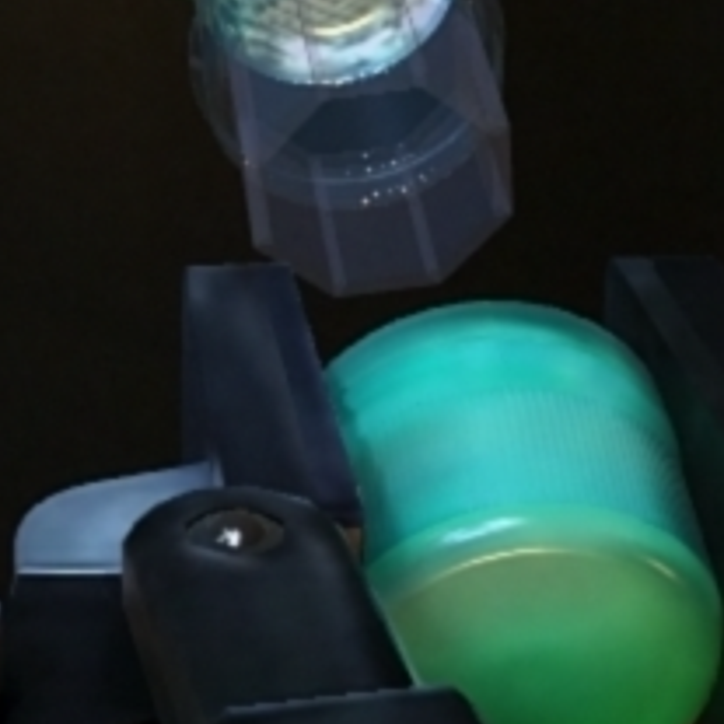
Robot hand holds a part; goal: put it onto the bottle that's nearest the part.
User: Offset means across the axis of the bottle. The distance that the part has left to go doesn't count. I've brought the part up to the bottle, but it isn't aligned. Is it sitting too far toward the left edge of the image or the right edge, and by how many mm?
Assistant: The right edge, 1.8 mm

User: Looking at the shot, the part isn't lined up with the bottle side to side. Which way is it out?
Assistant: Right

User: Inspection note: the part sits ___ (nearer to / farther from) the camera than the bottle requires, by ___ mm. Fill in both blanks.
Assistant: Farther from, 5.2 mm

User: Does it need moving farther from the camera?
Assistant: No.

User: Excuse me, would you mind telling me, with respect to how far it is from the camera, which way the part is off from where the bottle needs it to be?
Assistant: Too far from the camera
